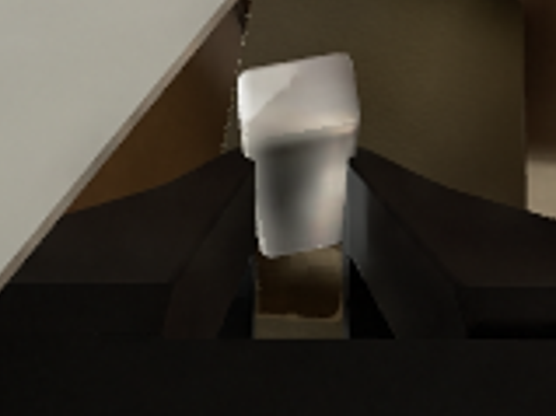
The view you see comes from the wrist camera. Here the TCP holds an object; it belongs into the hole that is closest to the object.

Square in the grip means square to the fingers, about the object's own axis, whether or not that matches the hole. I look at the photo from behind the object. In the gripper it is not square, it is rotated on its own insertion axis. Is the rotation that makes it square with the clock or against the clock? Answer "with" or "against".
with
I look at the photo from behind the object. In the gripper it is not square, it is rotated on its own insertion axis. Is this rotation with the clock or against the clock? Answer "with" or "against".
against
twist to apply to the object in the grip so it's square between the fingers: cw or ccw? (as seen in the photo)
cw
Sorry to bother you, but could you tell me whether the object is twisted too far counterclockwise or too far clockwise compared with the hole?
Counterclockwise
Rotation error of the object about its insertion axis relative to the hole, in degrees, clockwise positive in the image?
-12
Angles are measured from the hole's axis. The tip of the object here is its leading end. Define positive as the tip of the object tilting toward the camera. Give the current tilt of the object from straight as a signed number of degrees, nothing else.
-7
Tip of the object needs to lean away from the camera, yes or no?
No
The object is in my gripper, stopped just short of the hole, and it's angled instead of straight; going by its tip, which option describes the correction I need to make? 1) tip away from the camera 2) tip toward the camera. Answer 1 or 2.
2
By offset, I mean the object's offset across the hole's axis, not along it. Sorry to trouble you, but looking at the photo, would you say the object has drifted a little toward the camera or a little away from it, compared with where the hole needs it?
toward
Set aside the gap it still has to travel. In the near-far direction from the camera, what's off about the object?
It's too near the camera.
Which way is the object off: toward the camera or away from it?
Toward the camera, 3.3 mm.
